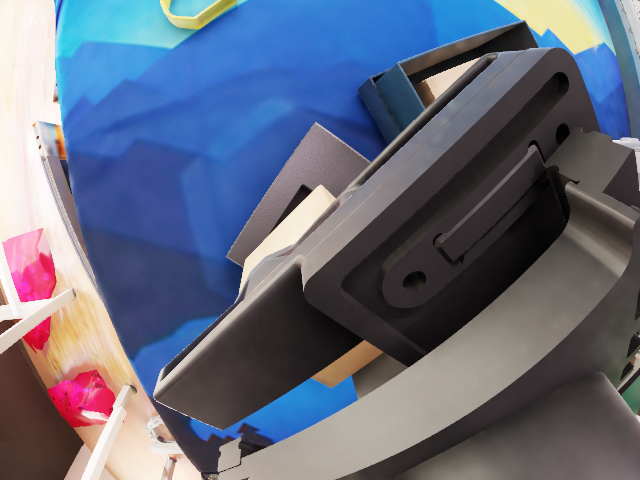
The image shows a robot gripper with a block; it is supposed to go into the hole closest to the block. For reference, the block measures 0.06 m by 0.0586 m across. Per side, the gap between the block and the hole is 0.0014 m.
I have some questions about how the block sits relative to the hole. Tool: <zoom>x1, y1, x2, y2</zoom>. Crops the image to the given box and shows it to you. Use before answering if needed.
<zoom>190, 130, 430, 370</zoom>
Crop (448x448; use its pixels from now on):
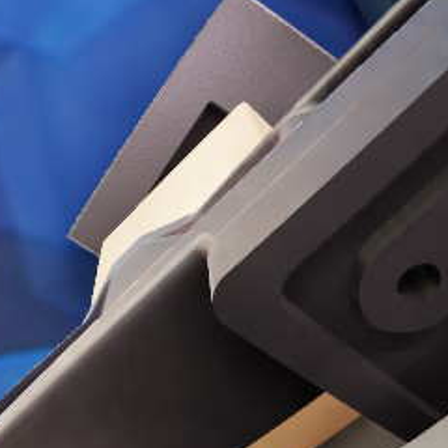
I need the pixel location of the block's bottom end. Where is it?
[240, 234]
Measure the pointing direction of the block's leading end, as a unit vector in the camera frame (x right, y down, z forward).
[-0.12, -0.43, 0.89]
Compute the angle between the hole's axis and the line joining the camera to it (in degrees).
14.4
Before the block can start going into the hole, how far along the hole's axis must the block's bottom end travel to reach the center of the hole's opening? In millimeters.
Hard to tell when looking along the axis: about 37 to 60 mm. A look from the side would settle it.
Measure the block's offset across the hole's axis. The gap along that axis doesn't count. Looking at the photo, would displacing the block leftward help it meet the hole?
No
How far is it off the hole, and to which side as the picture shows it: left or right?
3 mm to the left
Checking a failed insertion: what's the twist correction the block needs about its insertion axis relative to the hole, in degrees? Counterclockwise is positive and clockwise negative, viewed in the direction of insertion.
9.2°
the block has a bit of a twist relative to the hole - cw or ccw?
cw
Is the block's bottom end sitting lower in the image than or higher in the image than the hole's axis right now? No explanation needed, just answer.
higher
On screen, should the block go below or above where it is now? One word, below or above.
below
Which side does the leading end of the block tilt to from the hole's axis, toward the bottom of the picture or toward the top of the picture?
up
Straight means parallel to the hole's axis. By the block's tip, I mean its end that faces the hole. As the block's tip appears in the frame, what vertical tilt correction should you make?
Tip tilted down
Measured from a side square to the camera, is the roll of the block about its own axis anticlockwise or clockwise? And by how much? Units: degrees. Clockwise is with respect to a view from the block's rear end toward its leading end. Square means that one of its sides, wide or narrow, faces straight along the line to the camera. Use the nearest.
32.0 deg anticlockwise
